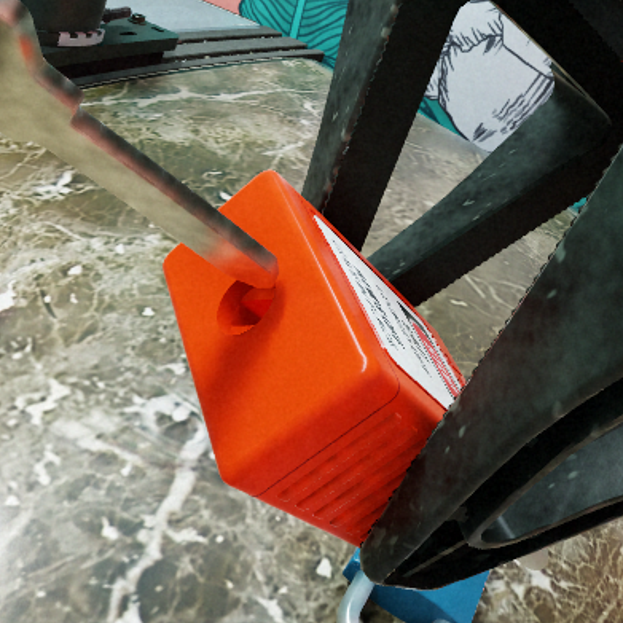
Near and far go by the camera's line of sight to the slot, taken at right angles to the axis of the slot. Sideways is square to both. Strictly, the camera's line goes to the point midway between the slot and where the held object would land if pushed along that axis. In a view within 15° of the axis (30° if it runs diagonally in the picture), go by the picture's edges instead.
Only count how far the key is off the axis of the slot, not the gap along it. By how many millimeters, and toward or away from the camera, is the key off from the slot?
2.2 mm toward the camera.
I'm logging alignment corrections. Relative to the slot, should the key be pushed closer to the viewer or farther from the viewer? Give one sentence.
It should be pushed farther from the viewer.
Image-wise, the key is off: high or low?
High
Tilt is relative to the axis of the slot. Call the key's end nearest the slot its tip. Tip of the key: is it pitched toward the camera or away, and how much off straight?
Toward, 4.1°
